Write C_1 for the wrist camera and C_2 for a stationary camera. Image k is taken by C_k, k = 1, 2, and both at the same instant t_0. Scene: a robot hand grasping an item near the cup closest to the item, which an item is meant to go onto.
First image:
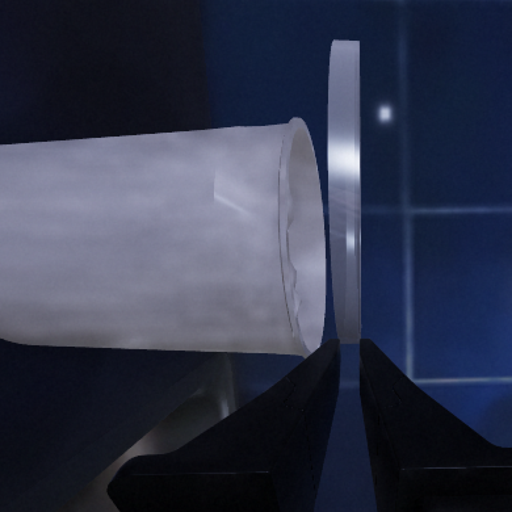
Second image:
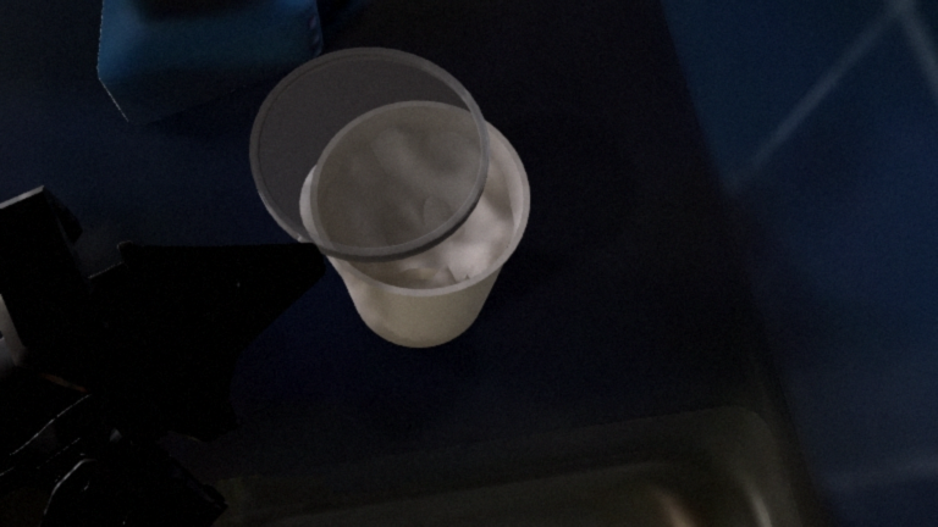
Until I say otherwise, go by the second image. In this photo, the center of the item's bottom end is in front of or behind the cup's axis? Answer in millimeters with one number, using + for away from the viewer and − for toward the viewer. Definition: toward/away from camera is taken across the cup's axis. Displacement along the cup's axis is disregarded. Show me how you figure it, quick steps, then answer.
The second image: leading end at [372, 154], cup at [421, 192]
The first image: leading end at [340, 209], cup at [312, 246]
Let g be the gap along the axis, d the offset away from the second image's camera, and s the offset to the right in the second image
s ≈ -23.5 mm
In the second image it looks 18.2 mm out along the axis: 0.46 g + 0.88 d + 0.06 s = 18.2
In the first image it looks 12.8 mm out along the axis: 0.99 g + 0.01 d + 0.15 s = 12.8
Solving: g = 16.4 mm, d = 13.7 mm
=> 13.7
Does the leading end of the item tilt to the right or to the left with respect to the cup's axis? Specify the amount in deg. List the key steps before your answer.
Leading end at [372, 154]
10 mm back along its center line: [371, 143]
If it were straight, that would be at [371, 143]
The difference has a component of 0.4 px to the right
At about 2.1 px/mm, that's 0.4 / 2.1 = 0.2 mm
Its rear end leans asin(0.2 / 10) = 1° that way, so its leading end points to the left
=> left, 1°
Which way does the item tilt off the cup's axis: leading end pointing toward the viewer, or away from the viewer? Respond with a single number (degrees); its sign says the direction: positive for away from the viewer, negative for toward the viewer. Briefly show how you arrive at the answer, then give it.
If it were straight, the item would be seen about 31° from end-on
It's seen about 30° from end-on
Its rear end leans 31 - 30 = 1° toward the viewer, so its leading end points away from the viewer
=> 1
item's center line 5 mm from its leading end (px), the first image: [352, 209]
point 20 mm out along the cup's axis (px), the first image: [352, 245]
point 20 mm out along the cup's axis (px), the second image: [421, 173]
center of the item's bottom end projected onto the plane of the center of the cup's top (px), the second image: [374, 170]
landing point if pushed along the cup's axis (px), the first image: [302, 209]
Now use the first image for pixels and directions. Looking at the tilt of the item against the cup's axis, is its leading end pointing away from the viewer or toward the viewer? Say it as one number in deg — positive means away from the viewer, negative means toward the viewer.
-1
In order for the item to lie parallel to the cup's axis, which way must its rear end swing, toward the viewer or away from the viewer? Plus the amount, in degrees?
toward, 1°
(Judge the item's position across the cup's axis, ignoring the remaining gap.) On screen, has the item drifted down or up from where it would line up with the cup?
Up
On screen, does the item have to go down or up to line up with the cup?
Down
